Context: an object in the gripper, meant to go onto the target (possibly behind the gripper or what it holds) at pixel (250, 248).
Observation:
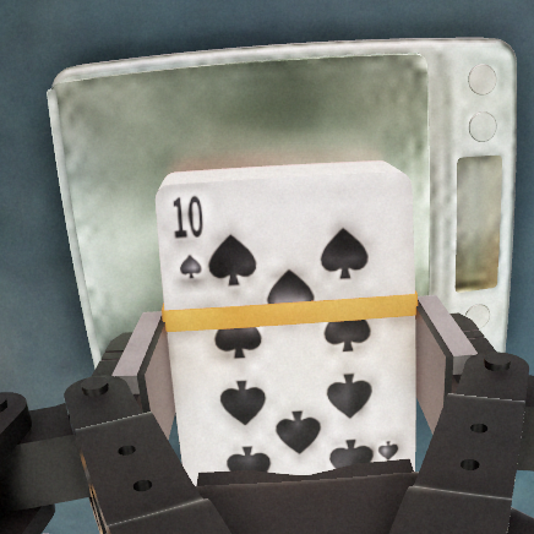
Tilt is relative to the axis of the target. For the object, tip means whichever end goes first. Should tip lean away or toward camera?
toward

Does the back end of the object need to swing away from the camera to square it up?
Yes

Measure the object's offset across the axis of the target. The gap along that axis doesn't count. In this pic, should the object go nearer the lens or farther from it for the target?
Nearer

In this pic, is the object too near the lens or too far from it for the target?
Too far

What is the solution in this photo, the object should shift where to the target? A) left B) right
A
